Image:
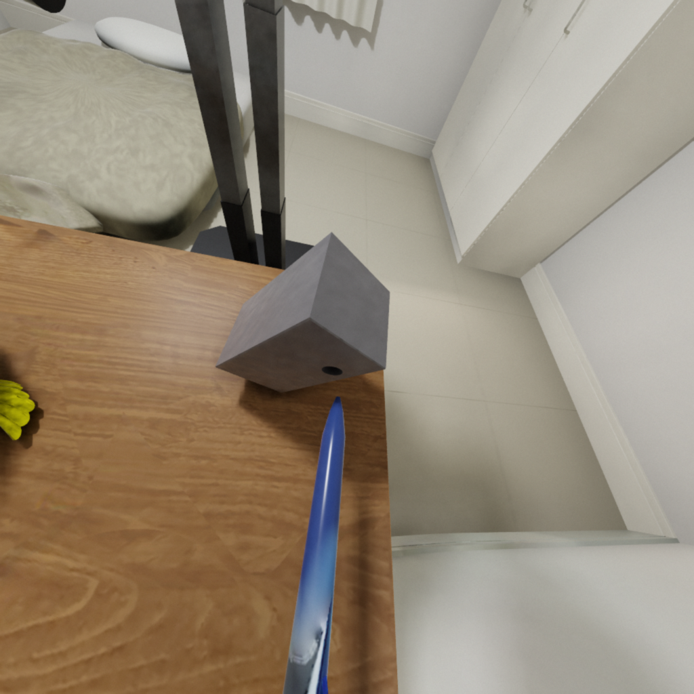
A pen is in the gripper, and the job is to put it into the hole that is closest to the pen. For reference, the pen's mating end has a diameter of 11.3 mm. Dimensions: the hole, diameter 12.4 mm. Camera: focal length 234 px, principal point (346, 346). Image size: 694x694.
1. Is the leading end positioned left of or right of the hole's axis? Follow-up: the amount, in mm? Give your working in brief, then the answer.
Leading end at (338, 397), hole at (332, 370)
Gap along the axis ≈ 16.0 mm
Pushed straight in, it lands at (342, 370)
Its miss has a component of 9.9 px right
Scale that way ≈ 1.73 px/mm
Offset = 9.9 / 1.73 = 5.7 mm
Answer: 5.7 mm right
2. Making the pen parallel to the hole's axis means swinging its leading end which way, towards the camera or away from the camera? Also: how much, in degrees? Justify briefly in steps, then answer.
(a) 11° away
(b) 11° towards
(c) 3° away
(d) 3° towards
If it were straight, the pen would be seen about 73° from end-on
It's seen about 62° from end-on
Its tail end leans 73 - 62 = 11° towards the camera, so its leading end points away from the camera
Answer: b
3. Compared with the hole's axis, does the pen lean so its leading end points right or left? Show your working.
Leading end at (338, 397)
50 mm back along its center line: (325, 509)
If it were straight, that would be at (321, 509)
The difference has a component of 3.6 px right
At about 2.4 px/mm, that's 3.6 / 2.4 = 1.5 mm
Its tail end leans asin(1.5 / 50) = 2° that way, so its leading end points left
Answer: Left
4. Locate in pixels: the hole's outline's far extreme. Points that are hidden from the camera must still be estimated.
(331, 374)
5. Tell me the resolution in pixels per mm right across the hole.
1.7
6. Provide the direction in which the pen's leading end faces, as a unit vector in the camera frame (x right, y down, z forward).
[0.08, -0.76, 0.65]
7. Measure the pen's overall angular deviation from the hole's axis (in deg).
11
